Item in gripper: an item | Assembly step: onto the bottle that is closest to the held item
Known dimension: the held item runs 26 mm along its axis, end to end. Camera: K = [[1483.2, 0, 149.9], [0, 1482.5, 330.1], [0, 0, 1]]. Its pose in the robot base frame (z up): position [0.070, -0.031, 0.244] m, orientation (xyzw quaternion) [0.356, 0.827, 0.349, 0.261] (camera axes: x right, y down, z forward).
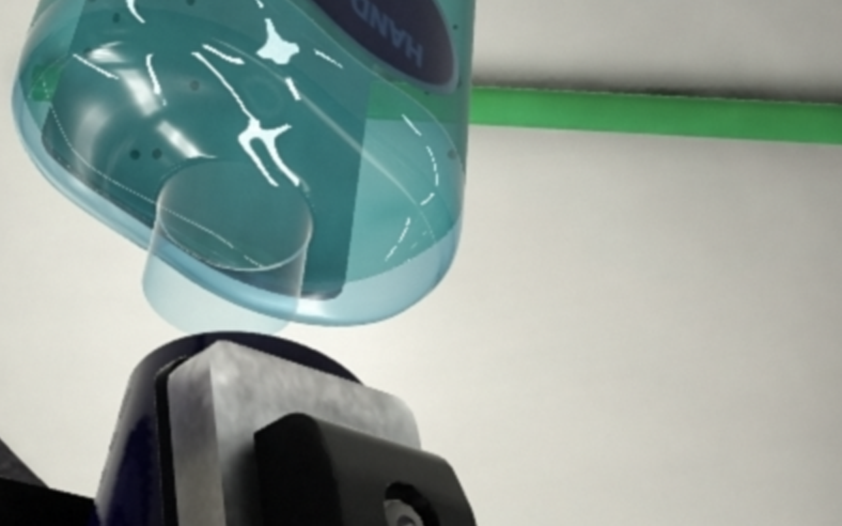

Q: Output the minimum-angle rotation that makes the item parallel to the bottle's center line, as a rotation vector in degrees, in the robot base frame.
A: [-1, 0, 0]
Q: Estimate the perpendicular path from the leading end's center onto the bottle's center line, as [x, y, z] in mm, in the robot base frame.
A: [4.5, -2.7, 0.0]
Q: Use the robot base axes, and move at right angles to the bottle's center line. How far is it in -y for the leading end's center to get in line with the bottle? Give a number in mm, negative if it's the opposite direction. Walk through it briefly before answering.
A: Move right ≈ -4.8 mm, along [-0.56, 0.83, 0.00]
Move away from the camera ≈ 2.2 mm, along [0.83, 0.56, 0.00]
y: -4.8 × 0.83 + 2.2 × 0.56 = -2.8 mm
So: +2.8
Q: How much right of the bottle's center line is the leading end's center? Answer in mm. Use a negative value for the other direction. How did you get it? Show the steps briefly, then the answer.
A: Leading end at x=252, y=413, bottle at x=237, y=215
Gap along the axis ≈ 24.9 mm
Pushed straight on, it lands at x=288, y=208
Its miss has a component of 48.8 px right
Scale that way ≈ 10.25 px/mm
Offset = 48.8 / 10.25 = 4.8 mm
So: +4.8
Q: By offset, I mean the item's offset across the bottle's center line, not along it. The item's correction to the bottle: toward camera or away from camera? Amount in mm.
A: Away from camera, 2.2 mm.
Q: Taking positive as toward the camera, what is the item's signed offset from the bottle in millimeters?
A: +2.2 mm
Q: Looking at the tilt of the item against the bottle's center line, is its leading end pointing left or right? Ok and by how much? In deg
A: right, 1°
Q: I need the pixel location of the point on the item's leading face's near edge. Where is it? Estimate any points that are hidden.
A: x=270, y=332
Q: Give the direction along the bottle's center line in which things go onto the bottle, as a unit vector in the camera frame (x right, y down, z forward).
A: [0.18, -0.76, 0.62]
